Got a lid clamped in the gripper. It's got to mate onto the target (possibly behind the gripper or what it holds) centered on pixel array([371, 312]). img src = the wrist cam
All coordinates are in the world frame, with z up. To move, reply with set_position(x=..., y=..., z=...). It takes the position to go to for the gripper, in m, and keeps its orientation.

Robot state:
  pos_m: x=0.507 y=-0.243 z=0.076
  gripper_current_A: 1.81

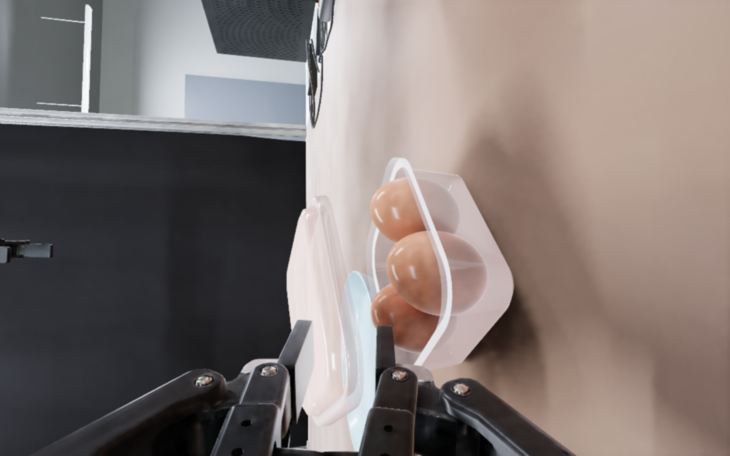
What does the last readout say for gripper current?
1.81 A
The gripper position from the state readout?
x=0.507 y=-0.243 z=0.076
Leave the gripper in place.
set_position(x=0.507, y=-0.243, z=0.076)
